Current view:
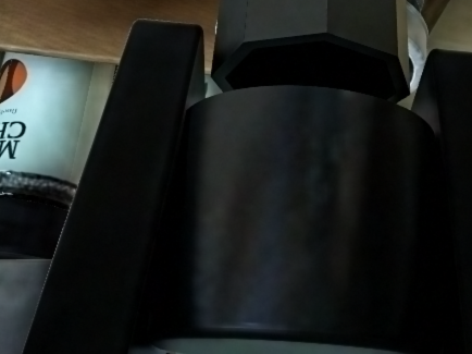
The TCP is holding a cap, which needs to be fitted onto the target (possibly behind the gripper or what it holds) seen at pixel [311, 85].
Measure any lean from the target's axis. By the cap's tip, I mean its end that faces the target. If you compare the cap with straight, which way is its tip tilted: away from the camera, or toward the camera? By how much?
Toward the camera, 3 degrees
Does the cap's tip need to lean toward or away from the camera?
It needs to lean away from the camera.
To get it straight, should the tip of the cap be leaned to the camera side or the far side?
Lean it 3° to the far side.
